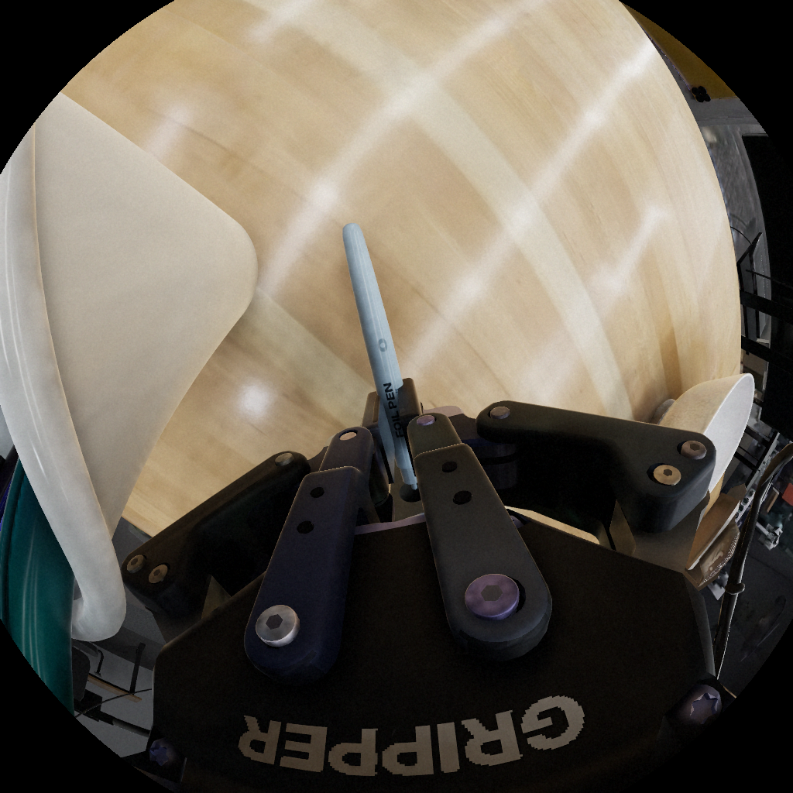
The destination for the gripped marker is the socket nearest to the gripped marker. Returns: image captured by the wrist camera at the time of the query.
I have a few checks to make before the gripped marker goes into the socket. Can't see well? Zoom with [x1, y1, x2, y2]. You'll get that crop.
[350, 440, 480, 570]
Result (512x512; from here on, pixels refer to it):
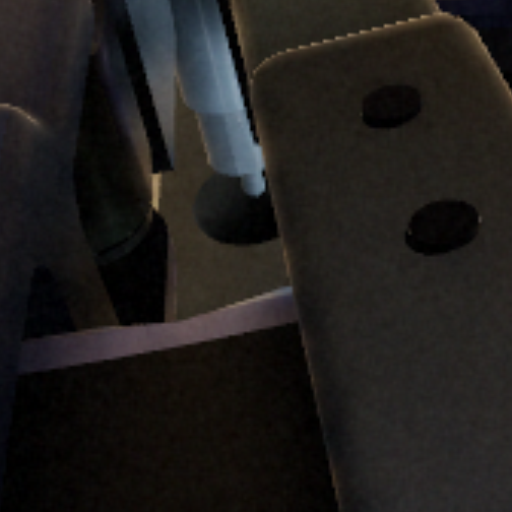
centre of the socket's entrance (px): (253, 199)
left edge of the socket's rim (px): (193, 215)
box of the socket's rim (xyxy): [193, 157, 313, 245]
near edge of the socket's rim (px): (264, 242)
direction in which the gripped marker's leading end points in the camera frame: [0.22, 0.92, 0.33]
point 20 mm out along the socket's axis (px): (218, 73)
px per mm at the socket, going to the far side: 5.9
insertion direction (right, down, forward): [0.22, 0.86, 0.46]
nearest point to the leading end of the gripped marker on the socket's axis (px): (245, 174)
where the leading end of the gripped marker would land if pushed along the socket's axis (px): (262, 219)
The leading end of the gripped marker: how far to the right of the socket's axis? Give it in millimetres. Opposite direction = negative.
+0.5
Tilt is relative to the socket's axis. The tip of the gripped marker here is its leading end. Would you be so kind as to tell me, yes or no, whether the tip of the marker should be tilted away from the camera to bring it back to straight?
Yes
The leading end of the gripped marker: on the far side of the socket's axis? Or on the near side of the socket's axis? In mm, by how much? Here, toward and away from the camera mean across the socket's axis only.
near side, 3.6 mm
